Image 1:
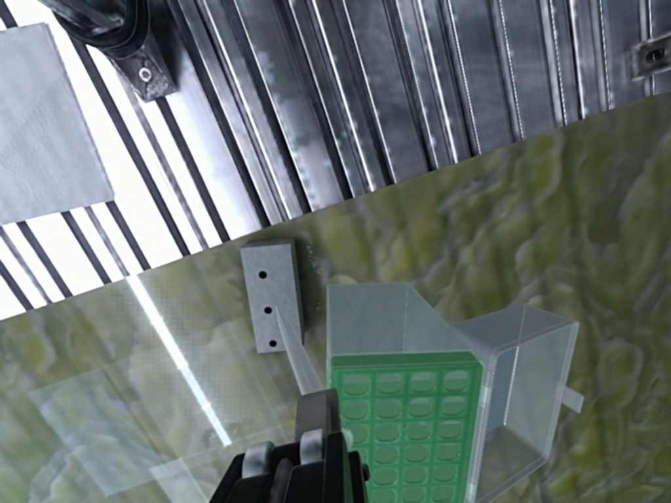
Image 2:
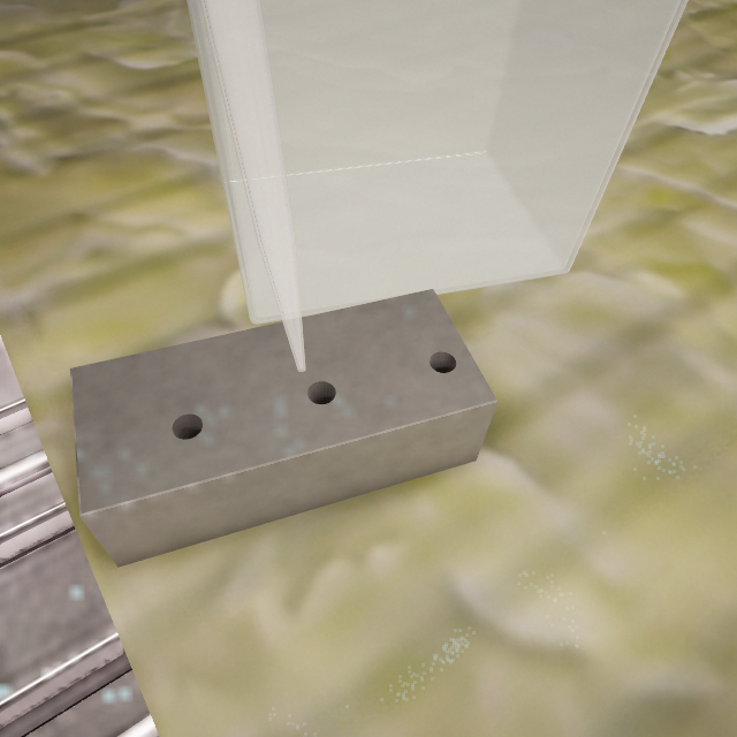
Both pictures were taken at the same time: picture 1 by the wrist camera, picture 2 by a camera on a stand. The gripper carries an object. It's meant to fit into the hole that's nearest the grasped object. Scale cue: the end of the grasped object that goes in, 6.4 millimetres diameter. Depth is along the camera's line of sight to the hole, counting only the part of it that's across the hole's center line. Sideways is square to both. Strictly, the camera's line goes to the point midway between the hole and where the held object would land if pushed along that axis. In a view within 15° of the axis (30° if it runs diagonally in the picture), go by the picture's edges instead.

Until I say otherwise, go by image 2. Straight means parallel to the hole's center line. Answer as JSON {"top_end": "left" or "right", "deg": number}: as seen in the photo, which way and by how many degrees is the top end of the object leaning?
{"top_end": "left", "deg": 6}
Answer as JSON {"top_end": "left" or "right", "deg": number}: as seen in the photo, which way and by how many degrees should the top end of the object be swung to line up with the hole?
{"top_end": "right", "deg": 6}
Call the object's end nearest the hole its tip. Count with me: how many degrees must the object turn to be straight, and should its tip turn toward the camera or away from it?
16 degrees, away from the camera.
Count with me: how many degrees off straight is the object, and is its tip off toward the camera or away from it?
16 degrees, toward the camera.
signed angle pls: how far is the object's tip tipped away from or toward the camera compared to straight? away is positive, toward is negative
-16°
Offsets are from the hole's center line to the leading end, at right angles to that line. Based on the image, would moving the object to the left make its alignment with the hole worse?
Yes
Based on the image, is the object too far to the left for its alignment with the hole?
Yes
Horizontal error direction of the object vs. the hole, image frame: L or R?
L
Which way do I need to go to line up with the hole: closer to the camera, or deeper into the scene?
Closer to the camera.
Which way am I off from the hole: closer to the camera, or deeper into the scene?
Deeper into the scene.
